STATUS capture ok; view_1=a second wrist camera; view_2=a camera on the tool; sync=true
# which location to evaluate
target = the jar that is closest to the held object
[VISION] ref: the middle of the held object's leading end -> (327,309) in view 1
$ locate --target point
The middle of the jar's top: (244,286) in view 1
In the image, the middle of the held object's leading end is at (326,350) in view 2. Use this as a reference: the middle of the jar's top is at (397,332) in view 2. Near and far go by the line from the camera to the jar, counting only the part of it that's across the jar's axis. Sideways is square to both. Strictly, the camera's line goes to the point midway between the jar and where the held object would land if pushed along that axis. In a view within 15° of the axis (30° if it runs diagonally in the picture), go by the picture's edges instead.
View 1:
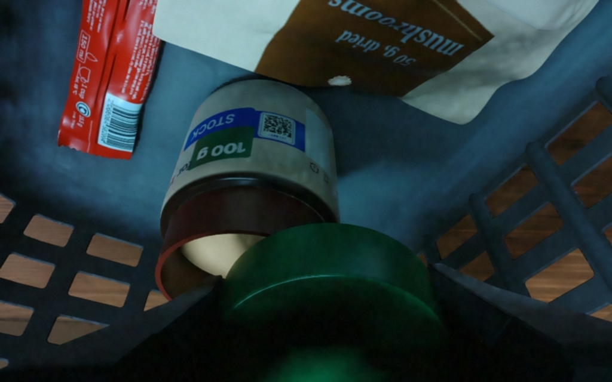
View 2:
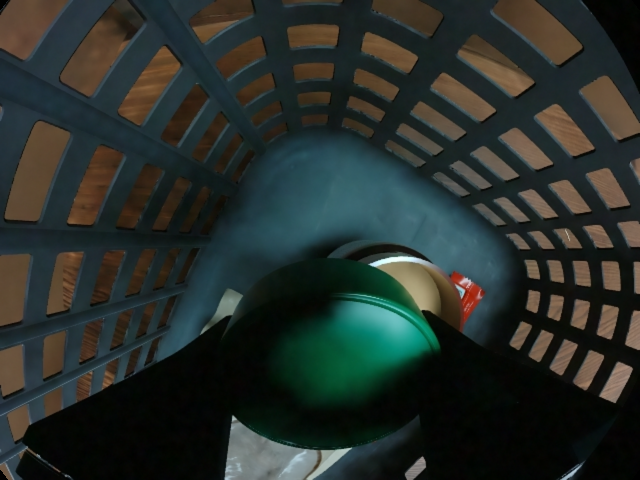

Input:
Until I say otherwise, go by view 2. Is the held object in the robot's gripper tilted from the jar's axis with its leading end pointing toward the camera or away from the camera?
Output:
Toward
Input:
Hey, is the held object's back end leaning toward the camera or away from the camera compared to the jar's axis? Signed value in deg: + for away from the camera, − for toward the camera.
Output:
13
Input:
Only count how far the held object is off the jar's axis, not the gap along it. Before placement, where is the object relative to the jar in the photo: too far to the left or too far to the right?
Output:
It's too far to the left.
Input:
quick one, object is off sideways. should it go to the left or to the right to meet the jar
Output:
to the right
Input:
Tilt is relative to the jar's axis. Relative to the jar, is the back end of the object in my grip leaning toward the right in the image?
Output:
No
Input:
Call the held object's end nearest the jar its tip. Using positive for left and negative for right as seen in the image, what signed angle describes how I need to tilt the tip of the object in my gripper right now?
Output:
5°
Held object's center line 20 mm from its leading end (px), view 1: (329,363)
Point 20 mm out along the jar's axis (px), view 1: (237,342)
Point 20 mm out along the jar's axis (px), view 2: (414,354)
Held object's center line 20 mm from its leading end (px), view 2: (329,393)
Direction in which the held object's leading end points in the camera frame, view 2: [-0.01, -0.27, 0.96]
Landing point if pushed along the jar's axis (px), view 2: (325,338)
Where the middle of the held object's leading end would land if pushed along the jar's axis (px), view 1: (326,281)
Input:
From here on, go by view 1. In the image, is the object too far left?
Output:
No
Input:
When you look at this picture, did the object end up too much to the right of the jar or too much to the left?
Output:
right
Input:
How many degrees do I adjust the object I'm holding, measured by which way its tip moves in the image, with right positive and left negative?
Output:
-2°
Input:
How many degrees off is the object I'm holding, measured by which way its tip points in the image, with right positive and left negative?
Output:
2°
